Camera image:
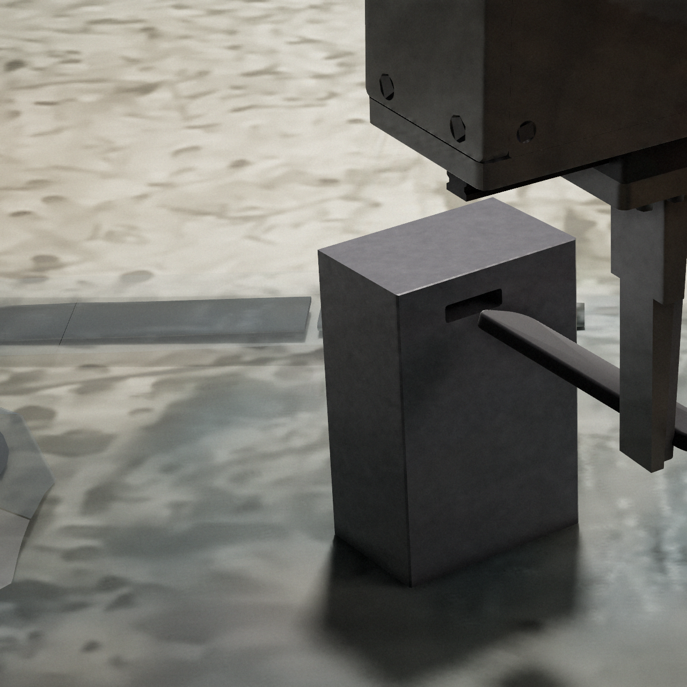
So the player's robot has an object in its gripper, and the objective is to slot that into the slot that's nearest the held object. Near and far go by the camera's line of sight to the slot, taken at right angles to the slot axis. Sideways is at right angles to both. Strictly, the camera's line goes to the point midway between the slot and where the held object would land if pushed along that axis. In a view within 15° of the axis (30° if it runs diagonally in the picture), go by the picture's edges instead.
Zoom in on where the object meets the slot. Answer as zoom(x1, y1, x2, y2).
zoom(410, 220, 650, 460)
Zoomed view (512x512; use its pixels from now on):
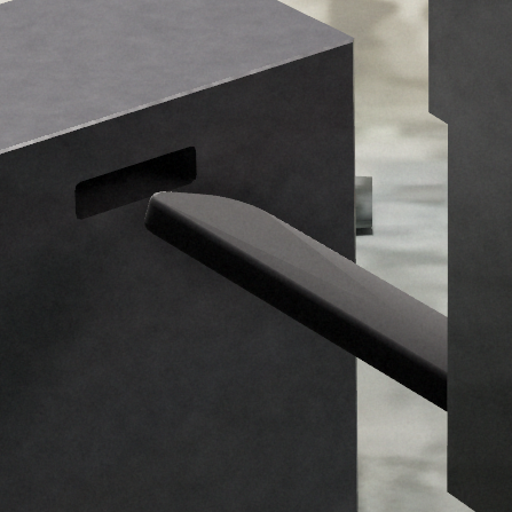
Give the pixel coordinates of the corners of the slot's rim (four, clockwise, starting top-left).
[74, 183], [195, 144], [196, 181], [75, 221]
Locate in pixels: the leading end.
[183, 206]
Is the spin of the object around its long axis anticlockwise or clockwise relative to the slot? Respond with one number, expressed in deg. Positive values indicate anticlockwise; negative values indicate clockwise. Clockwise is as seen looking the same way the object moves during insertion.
-20
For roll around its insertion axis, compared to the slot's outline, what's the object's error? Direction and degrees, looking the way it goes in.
Clockwise 20°
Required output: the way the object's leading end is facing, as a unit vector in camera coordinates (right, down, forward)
[-0.52, -0.35, 0.78]
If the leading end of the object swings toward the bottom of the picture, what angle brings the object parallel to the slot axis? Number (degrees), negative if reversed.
1
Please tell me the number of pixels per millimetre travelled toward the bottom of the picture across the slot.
8.2
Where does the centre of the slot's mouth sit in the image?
[136, 182]
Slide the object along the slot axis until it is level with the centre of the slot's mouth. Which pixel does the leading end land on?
[136, 180]
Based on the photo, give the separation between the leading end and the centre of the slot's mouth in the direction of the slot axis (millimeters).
9.7
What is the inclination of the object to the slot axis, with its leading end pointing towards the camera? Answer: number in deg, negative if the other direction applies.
-1
